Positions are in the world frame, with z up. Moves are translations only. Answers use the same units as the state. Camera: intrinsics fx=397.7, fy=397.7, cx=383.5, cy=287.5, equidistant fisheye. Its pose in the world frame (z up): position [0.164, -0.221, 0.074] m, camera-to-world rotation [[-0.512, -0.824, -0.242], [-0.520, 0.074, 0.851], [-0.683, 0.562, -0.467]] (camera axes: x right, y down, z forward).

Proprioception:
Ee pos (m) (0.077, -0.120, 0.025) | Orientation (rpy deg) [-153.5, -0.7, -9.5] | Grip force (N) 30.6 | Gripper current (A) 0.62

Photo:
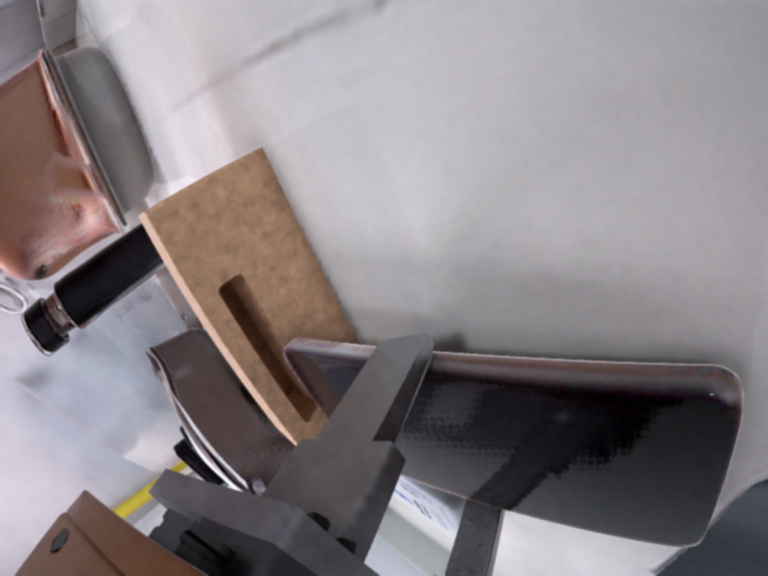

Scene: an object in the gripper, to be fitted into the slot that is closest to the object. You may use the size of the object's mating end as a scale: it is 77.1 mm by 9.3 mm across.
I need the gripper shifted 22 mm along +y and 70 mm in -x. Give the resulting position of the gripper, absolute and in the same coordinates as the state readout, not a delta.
(0.007, -0.098, 0.025)
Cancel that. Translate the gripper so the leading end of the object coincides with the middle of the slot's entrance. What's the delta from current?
(0.034, -0.003, 0.006)
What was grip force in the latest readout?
30.6 N
